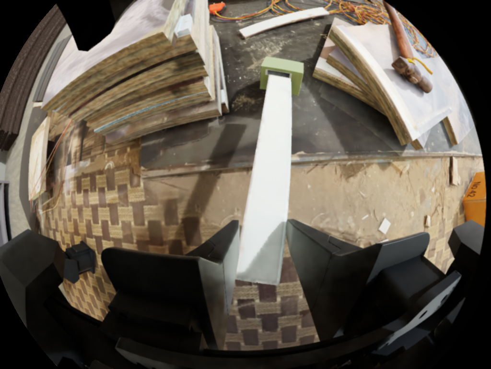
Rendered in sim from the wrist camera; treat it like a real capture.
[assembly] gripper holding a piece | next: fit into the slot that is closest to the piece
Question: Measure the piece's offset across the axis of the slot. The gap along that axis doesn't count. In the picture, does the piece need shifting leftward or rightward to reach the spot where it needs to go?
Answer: It needs shifting leftward.
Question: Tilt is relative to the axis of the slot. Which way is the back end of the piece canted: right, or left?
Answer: It's canted right.
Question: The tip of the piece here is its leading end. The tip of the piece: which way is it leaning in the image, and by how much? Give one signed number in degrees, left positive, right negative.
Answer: 5°
